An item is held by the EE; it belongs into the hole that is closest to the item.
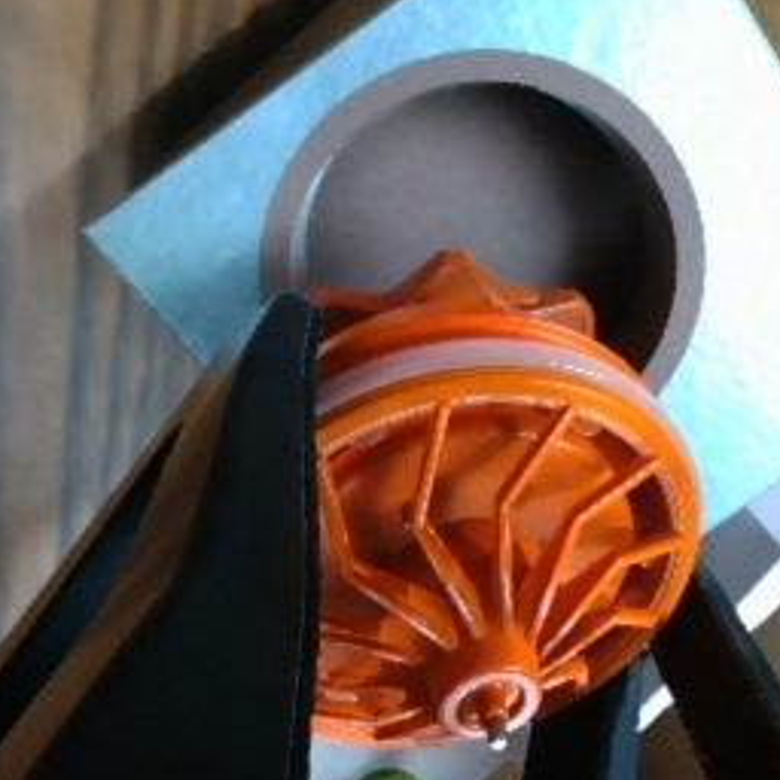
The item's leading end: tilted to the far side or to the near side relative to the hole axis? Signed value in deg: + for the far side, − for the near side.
-13.2

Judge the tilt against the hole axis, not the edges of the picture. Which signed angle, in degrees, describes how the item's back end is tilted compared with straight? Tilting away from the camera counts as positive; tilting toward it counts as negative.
+13.2°
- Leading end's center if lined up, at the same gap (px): [497, 310]
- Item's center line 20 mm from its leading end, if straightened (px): [436, 522]
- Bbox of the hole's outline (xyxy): [289, 82, 677, 456]
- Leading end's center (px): [432, 427]

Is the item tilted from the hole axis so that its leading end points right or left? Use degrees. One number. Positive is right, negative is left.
-4.8

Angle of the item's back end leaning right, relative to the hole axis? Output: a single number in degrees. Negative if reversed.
4.8
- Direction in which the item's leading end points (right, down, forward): [-0.19, -0.40, 0.90]
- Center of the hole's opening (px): [487, 278]

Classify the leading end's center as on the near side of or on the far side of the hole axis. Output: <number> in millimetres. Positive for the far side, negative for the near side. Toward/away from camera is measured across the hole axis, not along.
14.1

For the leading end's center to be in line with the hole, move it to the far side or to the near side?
Near side
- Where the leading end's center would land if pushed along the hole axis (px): [430, 381]
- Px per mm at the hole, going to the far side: 6.7
